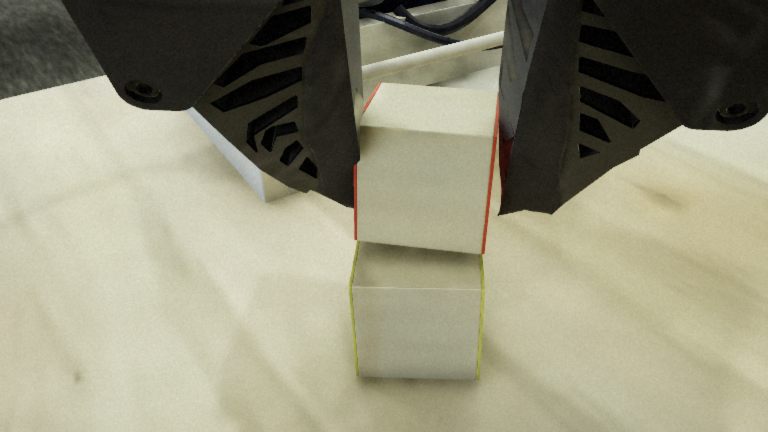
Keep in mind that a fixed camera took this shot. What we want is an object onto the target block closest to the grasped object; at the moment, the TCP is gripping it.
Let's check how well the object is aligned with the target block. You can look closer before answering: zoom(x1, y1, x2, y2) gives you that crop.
zoom(250, 40, 570, 360)
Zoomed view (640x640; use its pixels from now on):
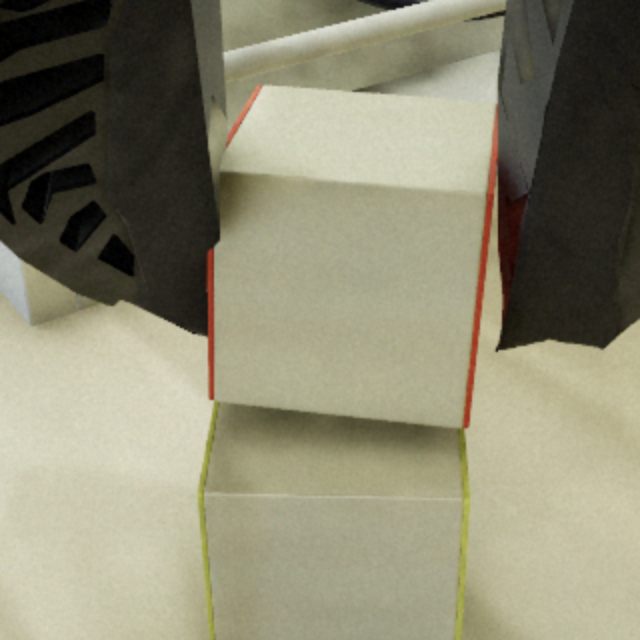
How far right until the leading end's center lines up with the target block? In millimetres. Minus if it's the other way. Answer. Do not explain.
-1.9
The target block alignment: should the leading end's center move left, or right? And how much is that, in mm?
Left, 1.9 mm
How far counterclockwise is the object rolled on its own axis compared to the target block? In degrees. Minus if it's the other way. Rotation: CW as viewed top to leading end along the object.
-6
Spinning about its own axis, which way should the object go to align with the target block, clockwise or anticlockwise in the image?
It should go anticlockwise.
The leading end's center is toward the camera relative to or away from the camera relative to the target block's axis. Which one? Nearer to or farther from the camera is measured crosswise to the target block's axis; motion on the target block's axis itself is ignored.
Away
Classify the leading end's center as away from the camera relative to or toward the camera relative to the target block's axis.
Away
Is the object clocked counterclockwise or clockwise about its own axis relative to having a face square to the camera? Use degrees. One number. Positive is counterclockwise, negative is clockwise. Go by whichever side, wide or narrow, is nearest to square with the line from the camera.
-6
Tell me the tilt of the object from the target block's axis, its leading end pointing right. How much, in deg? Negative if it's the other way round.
-3
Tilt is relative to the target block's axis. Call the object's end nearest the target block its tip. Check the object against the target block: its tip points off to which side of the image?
Left
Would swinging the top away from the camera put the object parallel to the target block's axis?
No
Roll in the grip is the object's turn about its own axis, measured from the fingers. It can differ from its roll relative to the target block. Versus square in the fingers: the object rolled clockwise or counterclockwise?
Clockwise
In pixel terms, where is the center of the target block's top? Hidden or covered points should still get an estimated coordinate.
(336, 417)
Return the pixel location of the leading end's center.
(352, 355)
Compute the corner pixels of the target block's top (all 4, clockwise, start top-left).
(222, 348), (459, 351), (471, 499), (195, 493)
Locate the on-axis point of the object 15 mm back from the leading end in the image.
(358, 245)
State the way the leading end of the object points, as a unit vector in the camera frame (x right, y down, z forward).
[-0.02, 0.87, 0.50]
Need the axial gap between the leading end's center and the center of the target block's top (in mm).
2.6 mm
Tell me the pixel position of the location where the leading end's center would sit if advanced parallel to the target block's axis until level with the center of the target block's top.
(352, 372)
